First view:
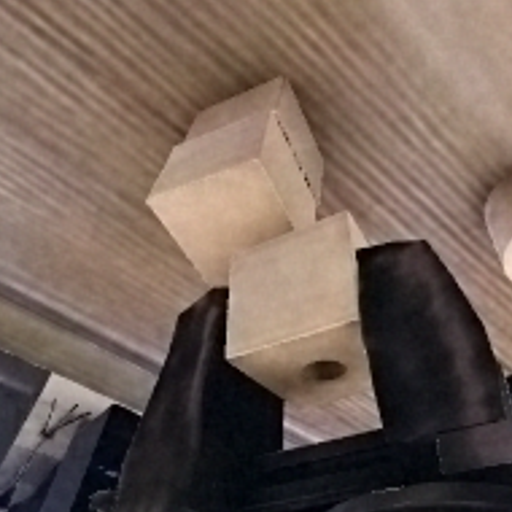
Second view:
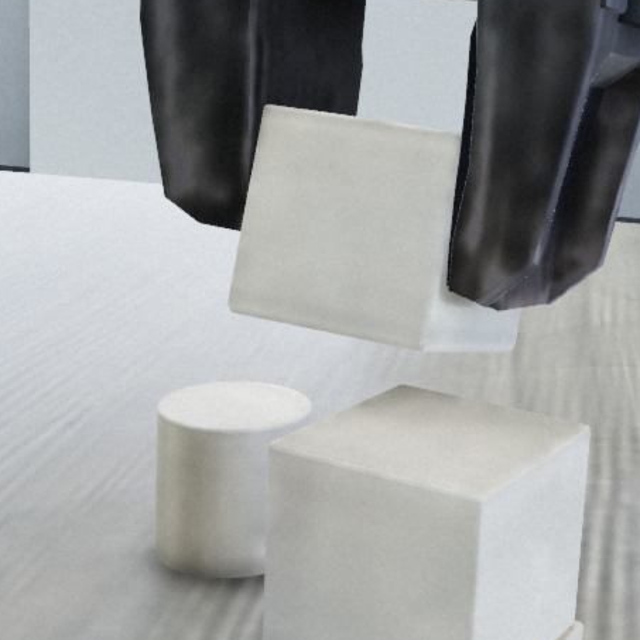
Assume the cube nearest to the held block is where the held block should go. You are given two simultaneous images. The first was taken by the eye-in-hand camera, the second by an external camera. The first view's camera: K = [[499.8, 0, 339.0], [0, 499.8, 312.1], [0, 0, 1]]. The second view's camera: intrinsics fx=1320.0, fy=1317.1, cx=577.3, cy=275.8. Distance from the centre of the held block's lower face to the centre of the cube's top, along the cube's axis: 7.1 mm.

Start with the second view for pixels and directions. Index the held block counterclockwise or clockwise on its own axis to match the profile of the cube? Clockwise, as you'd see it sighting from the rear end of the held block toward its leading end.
Clockwise

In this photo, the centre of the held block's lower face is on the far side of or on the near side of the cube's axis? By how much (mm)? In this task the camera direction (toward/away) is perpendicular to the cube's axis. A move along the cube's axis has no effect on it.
Far side, 19.2 mm

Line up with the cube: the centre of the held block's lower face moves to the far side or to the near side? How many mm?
Near side, 19.2 mm

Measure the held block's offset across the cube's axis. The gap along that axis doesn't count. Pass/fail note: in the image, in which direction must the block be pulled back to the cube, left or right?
Right

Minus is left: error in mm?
-8.5 mm

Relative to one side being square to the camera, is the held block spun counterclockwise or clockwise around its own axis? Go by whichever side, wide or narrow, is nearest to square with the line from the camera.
Clockwise

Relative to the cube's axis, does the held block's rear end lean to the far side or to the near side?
Far side

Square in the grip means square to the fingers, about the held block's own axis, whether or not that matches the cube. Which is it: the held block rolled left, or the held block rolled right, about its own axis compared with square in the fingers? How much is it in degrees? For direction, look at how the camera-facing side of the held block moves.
Right, 1 deg

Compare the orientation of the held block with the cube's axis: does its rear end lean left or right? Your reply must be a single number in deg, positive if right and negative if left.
7

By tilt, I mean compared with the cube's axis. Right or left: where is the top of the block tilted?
right
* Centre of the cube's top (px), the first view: [233, 233]
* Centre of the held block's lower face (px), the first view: [316, 269]
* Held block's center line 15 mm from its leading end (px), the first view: [319, 321]
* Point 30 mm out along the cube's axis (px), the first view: [209, 320]
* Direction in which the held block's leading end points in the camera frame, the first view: [-0.08, -0.83, 0.55]
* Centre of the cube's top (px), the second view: [437, 432]
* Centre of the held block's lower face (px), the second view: [377, 333]
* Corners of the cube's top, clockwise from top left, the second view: [263, 441], [400, 381], [594, 424], [484, 496]
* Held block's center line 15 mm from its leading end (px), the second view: [396, 225]
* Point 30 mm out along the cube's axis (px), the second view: [452, 193]
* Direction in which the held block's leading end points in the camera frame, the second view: [-0.18, 0.98, 0.00]
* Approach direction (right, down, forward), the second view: [-0.08, 0.97, 0.21]
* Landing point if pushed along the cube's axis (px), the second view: [374, 383]
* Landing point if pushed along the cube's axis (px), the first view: [317, 251]

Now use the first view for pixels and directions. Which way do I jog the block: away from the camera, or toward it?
toward
